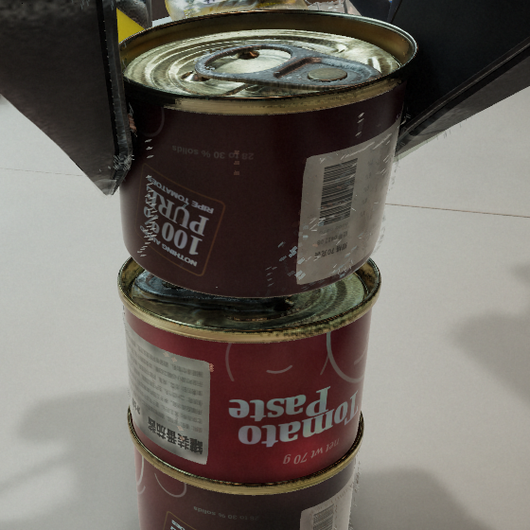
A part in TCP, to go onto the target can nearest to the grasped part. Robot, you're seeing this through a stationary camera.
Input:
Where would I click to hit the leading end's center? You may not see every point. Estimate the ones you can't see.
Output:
(247, 236)
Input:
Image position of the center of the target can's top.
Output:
(243, 270)
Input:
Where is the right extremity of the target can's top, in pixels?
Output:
(381, 269)
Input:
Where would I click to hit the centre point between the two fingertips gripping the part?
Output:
(238, 166)
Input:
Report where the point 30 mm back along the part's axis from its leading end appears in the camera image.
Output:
(256, 96)
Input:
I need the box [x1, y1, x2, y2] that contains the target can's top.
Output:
[117, 225, 382, 330]
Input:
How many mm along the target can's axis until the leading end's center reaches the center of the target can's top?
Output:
6.5 mm
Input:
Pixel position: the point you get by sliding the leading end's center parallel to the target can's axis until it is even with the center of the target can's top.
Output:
(246, 264)
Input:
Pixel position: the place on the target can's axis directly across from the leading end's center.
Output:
(244, 241)
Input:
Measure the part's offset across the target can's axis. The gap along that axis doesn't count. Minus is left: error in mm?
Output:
0.6 mm
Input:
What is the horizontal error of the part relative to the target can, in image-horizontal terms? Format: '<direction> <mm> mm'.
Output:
right 0.6 mm
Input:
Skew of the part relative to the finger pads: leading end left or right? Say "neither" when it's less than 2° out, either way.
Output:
neither
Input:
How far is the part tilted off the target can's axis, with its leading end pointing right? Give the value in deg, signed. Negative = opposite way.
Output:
-2
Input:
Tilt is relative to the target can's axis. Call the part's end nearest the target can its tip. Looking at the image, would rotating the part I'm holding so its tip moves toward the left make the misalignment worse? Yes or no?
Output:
Yes
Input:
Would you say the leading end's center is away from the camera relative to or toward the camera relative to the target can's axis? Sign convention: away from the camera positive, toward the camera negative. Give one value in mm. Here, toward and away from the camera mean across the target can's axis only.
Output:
2.9
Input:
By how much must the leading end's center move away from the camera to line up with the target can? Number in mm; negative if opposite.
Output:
-2.9
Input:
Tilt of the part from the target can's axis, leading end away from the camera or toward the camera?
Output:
away
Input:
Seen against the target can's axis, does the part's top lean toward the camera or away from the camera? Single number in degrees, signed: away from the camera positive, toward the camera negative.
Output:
-8
